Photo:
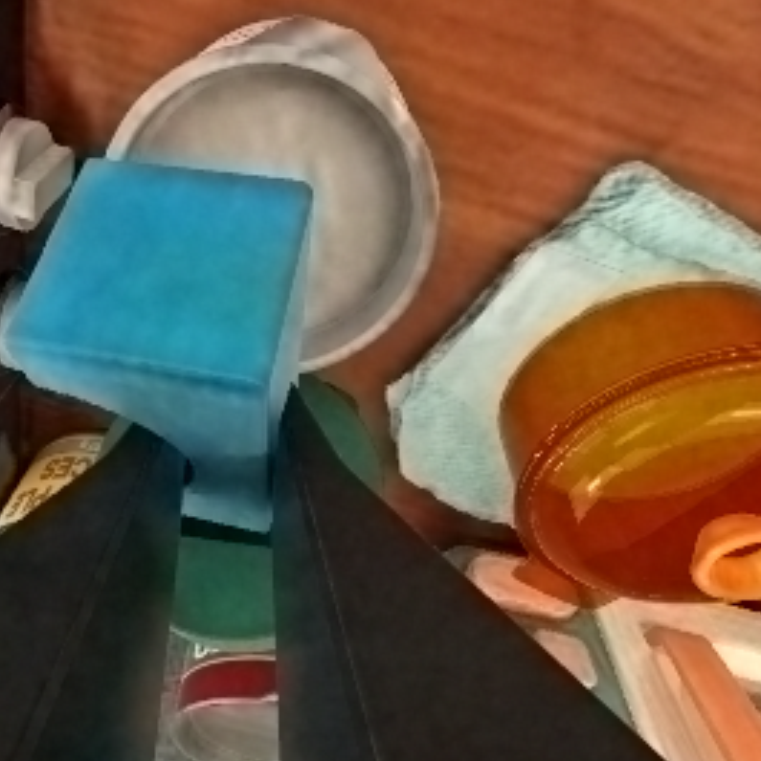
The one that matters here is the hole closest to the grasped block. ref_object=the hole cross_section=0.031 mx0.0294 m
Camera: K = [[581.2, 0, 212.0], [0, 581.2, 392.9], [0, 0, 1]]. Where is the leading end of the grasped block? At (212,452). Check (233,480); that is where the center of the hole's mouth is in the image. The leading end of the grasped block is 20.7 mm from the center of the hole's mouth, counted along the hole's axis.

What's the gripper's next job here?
Turn the grasped block 5° anticlockwise, as seen from its back end. Move the grasped block 0.003 m to the right. Then guide it straight in.

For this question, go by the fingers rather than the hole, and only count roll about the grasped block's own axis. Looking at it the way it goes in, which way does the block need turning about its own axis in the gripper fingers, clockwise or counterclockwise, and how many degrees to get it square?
11° counterclockwise
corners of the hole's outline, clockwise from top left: (182,419), (303,432), (292,550), (159,532)
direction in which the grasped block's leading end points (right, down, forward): [0.09, 0.45, 0.89]
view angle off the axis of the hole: 20°
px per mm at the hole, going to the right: 4.1
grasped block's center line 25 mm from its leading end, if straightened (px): (198,396)
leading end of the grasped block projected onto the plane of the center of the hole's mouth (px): (220,484)
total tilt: 1°
